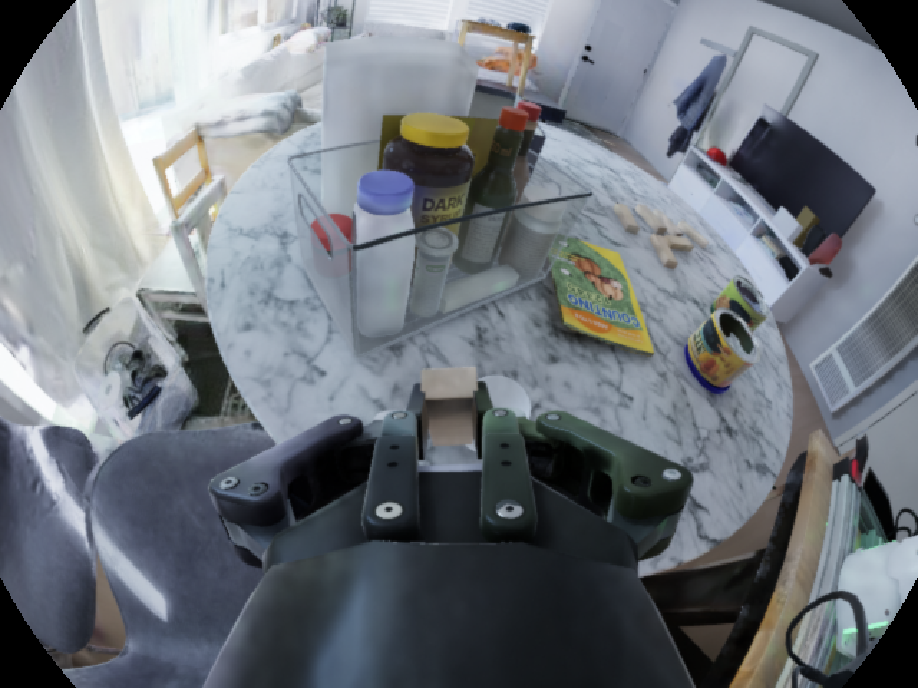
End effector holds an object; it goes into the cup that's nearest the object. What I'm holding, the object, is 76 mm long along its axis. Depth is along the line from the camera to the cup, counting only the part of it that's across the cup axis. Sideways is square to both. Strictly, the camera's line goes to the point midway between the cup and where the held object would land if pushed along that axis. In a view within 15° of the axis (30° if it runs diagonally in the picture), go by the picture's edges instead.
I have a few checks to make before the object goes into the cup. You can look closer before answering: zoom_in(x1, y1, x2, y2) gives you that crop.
zoom_in(340, 320, 590, 570)
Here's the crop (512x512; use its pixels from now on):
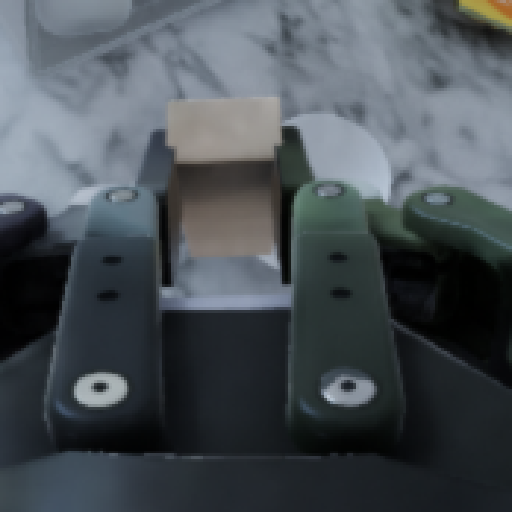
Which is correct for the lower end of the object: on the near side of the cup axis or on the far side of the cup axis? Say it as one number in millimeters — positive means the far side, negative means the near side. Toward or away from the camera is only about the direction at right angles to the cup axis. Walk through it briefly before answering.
Bottom at (230, 233), cup at (328, 171)
Gap along the axis ≈ 6.8 mm
Pushed straight in, it lands at (226, 241)
Its miss has a component of 112.5 px to the near side
Scale that way ≈ 2.67 px/mm
Offset = 112.5 / 2.67 = 42.1 mm
=> -42.1
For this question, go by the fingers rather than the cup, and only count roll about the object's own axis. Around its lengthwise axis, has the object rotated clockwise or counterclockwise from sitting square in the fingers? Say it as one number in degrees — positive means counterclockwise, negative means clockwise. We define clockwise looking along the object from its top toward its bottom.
2
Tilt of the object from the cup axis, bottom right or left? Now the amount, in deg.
right, 8 degrees
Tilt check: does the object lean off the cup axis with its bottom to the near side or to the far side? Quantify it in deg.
far side, 10 degrees
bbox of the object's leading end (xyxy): [189, 208, 272, 259]
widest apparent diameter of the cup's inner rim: 129 px
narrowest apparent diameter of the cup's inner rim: 109 px
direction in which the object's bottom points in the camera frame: [0.00, 0.52, 0.85]
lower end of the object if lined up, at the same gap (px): (334, 162)
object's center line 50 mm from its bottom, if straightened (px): (267, 161)
